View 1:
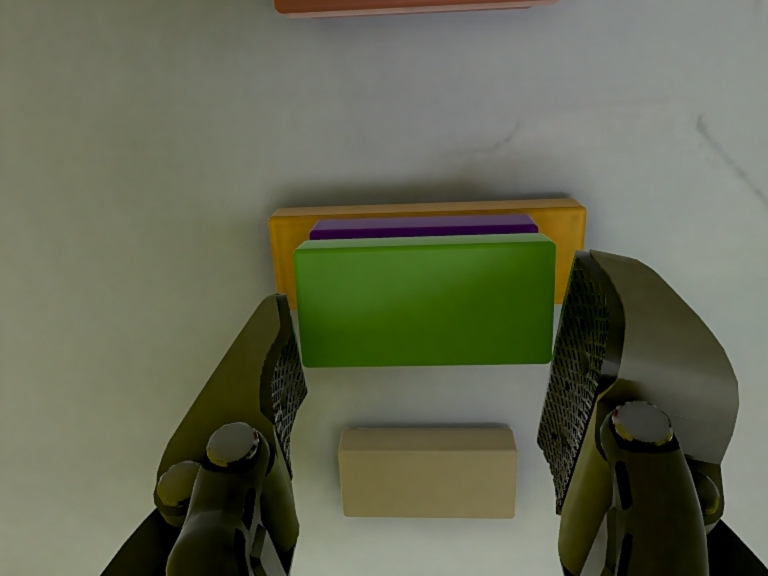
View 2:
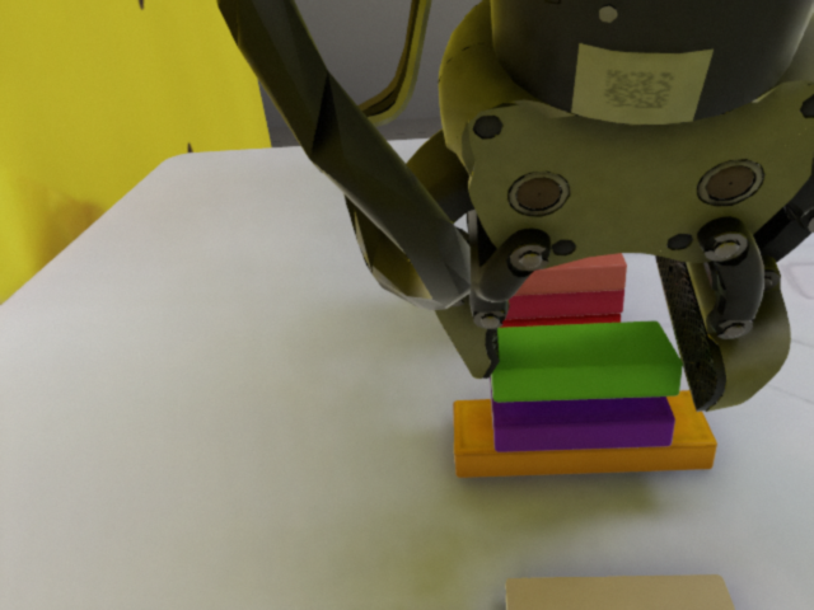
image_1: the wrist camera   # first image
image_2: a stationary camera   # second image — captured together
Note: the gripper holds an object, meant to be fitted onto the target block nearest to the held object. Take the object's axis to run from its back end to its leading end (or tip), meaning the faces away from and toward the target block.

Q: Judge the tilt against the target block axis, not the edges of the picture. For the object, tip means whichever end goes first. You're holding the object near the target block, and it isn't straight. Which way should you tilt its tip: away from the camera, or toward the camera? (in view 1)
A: toward
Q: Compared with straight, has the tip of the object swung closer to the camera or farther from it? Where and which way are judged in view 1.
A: farther
